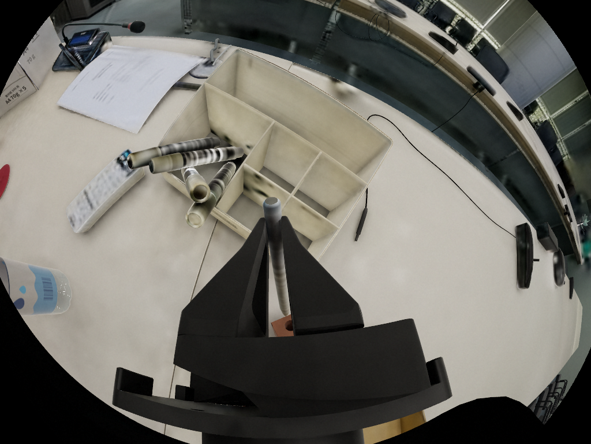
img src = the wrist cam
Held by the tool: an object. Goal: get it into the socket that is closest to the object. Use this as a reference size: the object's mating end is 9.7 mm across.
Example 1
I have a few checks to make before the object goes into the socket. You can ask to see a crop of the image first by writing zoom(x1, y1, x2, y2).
zoom(220, 250, 320, 350)
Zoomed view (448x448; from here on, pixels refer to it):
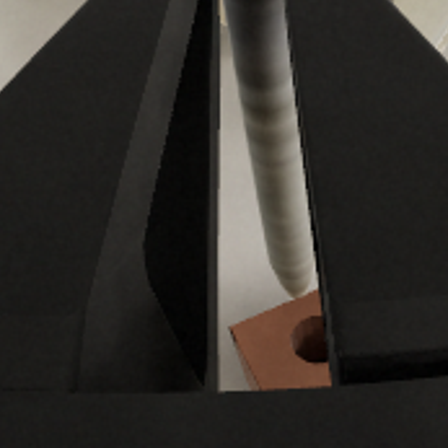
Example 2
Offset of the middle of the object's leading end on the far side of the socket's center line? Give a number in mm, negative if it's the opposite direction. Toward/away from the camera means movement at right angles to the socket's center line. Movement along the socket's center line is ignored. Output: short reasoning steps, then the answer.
Leading end at x=296, y=288, socket at x=317, y=339
Gap along the axis ≈ 27.5 mm
Pushed straight in, it lands at x=303, y=334
Its miss has a component of 6.7 px away from the camera
Scale that way ≈ 3.72 px/mm
Offset = 6.7 / 3.72 = 1.8 mm
So: +1.8
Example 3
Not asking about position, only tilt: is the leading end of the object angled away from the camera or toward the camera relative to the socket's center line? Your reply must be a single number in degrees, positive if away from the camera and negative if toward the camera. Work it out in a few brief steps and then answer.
If it were straight, the object would be seen about 25° from end-on
It's seen about 25° from end-on
Its back end leans 25 - 25 = 0°
So: 0
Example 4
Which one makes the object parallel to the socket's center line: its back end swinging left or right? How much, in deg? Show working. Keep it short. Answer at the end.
Leading end at x=296, y=288
50 mm back along its center line: x=280, y=170
If it were straight, that would be at x=278, y=170
The difference has a component of 1.3 px right
At about 5.64 px/mm, that's 1.3 / 5.64 = 0.2 mm
Its back end leans asin(0.2 / 50) = 0° that way
So: 0°
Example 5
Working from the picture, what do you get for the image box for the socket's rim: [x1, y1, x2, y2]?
[290, 315, 344, 363]
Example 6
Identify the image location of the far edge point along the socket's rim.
x=314, y=315
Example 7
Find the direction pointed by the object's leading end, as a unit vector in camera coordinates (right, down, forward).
[0.02, 0.75, 0.66]
